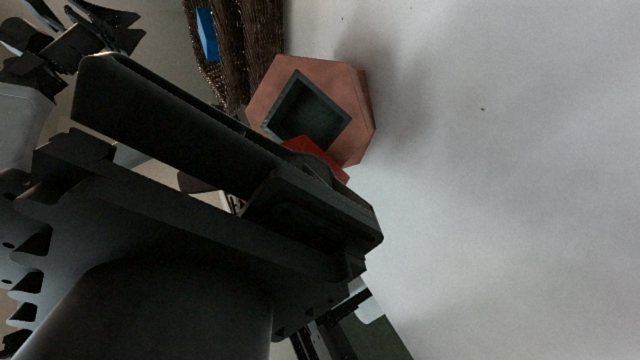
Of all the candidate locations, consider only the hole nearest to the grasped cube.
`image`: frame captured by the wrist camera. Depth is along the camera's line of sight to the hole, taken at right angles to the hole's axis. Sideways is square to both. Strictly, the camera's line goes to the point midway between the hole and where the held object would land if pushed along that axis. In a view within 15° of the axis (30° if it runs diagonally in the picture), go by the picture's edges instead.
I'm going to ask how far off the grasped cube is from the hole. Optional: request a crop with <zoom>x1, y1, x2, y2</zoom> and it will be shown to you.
<zoom>190, 40, 510, 360</zoom>
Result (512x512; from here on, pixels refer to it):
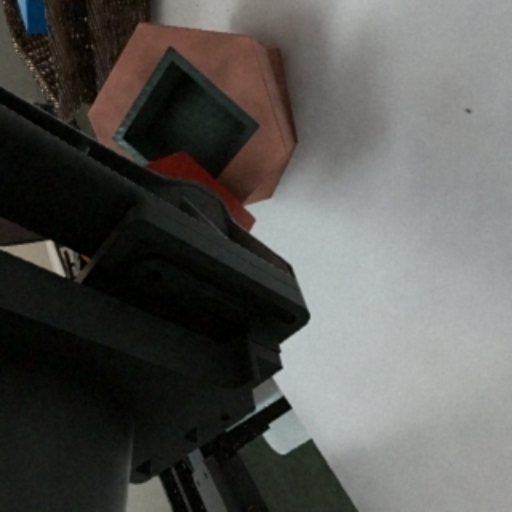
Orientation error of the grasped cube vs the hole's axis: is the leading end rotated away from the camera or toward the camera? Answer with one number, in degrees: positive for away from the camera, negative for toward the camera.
0
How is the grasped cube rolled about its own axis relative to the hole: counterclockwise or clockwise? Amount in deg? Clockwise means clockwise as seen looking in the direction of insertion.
Clockwise, 1°
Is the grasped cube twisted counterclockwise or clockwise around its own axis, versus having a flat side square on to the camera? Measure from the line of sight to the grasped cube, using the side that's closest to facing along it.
Counterclockwise
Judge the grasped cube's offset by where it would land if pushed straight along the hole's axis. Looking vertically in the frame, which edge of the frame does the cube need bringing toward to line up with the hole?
The top edge
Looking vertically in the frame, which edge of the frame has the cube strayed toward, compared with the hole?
The bottom edge
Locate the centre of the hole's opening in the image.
[180, 132]
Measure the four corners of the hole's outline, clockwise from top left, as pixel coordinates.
[171, 59], [247, 126], [189, 198], [121, 137]
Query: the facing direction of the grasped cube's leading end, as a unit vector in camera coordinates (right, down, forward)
[0.30, -0.31, 0.90]
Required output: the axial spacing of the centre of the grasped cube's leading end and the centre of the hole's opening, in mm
15.3 mm
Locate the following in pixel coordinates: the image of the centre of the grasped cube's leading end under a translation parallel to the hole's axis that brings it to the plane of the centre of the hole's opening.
[199, 210]
